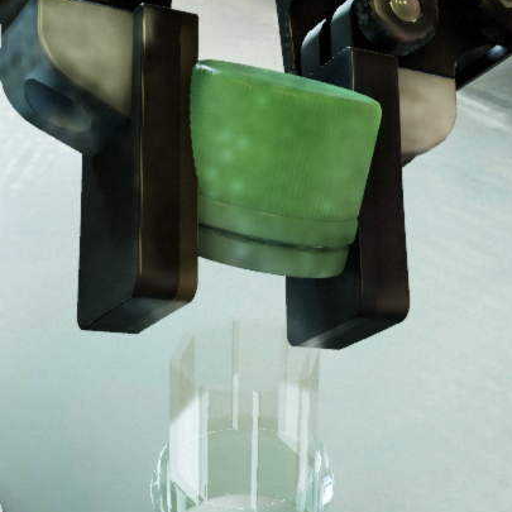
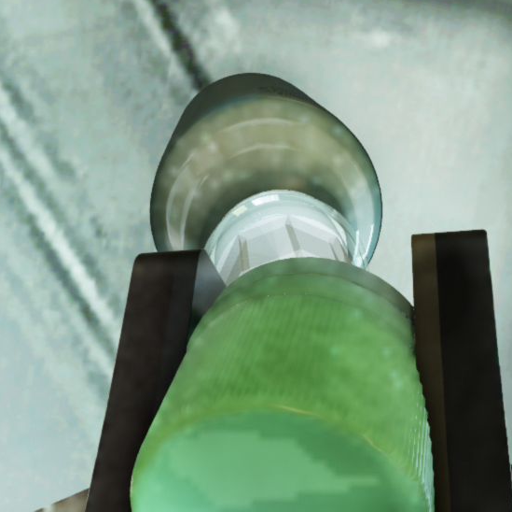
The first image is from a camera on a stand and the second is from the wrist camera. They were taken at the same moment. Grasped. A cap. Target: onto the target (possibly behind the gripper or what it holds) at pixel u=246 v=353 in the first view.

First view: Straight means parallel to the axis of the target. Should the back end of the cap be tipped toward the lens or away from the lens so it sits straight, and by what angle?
Toward the lens, 16°
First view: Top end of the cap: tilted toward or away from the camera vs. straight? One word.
away
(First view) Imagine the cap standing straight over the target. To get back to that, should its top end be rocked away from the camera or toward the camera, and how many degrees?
Toward the camera, 16 degrees.
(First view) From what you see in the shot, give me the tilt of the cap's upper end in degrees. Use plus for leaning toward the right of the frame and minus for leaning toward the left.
12°
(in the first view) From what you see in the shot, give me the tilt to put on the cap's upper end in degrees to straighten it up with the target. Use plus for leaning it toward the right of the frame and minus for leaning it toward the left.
-12°
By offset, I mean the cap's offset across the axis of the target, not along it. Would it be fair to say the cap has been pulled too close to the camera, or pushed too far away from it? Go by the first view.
pulled
